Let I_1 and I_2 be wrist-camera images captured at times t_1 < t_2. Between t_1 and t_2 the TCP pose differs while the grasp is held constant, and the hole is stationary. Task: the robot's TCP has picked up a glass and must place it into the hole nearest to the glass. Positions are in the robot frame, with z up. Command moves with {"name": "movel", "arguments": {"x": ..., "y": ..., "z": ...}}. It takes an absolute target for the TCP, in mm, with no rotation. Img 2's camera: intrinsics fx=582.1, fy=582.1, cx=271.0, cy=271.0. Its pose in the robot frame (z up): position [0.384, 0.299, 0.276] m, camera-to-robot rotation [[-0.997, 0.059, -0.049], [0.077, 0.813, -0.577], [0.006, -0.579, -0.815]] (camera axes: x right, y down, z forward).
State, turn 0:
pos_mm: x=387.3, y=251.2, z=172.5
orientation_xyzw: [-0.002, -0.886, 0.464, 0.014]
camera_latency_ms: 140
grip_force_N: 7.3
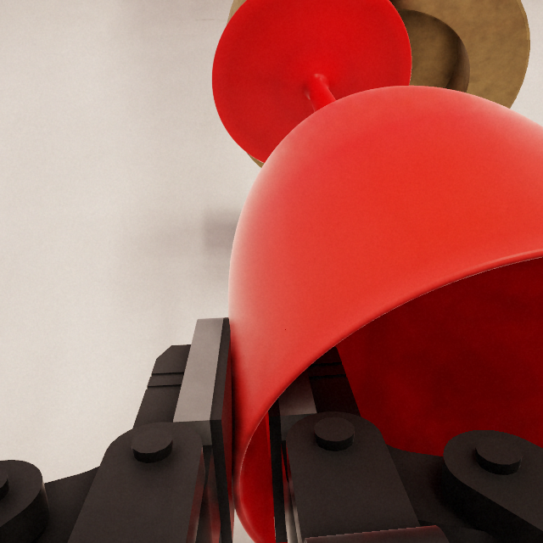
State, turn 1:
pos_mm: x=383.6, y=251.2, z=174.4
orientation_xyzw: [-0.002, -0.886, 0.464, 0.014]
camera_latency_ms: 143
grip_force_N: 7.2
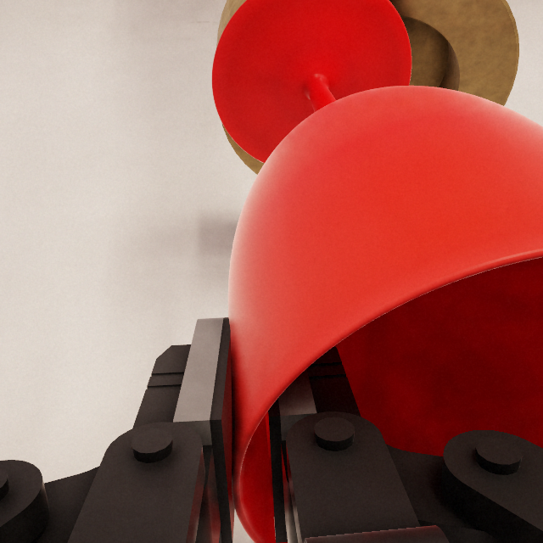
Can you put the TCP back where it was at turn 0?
{"name": "movel", "arguments": {"x": 387.3, "y": 251.2, "z": 172.5}}
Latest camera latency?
143 ms
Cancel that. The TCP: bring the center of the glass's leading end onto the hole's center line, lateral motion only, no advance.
{"name": "movel", "arguments": {"x": 357.9, "y": 251.2, "z": 154.4}}
